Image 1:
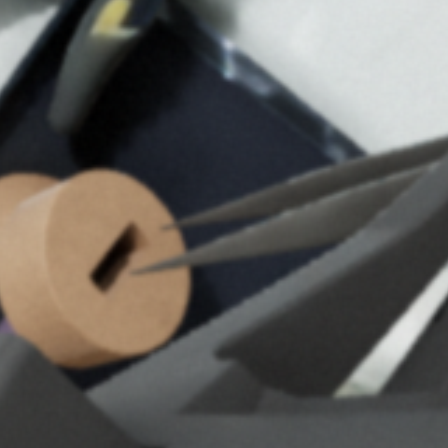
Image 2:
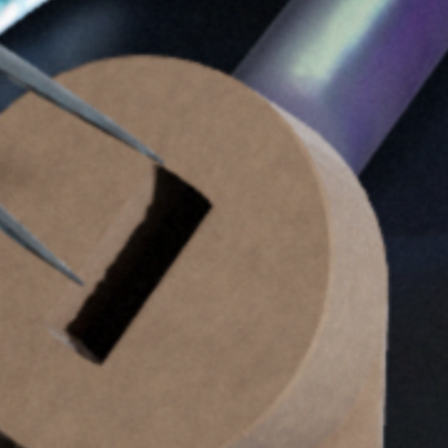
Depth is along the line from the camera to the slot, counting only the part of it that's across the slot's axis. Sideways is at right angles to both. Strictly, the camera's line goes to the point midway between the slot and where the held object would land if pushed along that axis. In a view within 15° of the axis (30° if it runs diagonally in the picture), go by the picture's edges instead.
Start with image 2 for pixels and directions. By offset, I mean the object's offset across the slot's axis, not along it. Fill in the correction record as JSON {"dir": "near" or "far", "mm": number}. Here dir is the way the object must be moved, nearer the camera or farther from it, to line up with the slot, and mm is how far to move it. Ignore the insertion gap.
{"dir": "far", "mm": 2}
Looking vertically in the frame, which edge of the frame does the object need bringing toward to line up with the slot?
The bottom edge
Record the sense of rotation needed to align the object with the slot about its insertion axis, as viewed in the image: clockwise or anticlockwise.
clockwise
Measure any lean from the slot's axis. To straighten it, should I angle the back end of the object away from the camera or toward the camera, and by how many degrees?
Toward the camera, 3 degrees
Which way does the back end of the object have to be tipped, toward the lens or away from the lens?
Toward the lens
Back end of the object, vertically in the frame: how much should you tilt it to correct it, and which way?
3°, down
